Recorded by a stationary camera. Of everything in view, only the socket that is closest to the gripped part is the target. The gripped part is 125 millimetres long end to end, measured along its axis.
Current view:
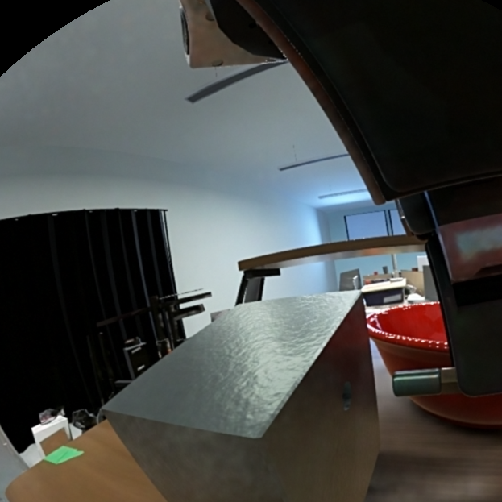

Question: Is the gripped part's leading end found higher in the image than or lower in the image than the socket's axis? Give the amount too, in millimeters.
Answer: Higher, 3 mm

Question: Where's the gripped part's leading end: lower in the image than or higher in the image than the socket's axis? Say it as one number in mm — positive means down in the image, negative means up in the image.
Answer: -3

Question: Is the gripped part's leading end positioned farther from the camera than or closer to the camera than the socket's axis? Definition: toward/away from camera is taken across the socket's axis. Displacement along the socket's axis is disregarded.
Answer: Farther

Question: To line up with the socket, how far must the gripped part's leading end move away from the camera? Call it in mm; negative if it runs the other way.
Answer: -6

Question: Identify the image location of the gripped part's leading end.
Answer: (393, 384)

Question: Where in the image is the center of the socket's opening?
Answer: (347, 395)

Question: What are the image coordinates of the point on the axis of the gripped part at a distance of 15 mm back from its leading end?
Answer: (448, 380)

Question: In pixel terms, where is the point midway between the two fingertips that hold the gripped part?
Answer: (497, 380)

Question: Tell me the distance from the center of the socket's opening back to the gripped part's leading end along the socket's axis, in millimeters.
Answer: 11 mm

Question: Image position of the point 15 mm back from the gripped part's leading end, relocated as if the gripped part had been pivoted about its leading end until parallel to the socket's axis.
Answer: (448, 386)

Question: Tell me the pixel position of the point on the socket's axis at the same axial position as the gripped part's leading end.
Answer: (389, 397)

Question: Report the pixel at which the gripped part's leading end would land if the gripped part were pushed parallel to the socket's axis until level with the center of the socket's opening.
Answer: (354, 383)

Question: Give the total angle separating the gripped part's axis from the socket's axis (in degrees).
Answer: 6 degrees
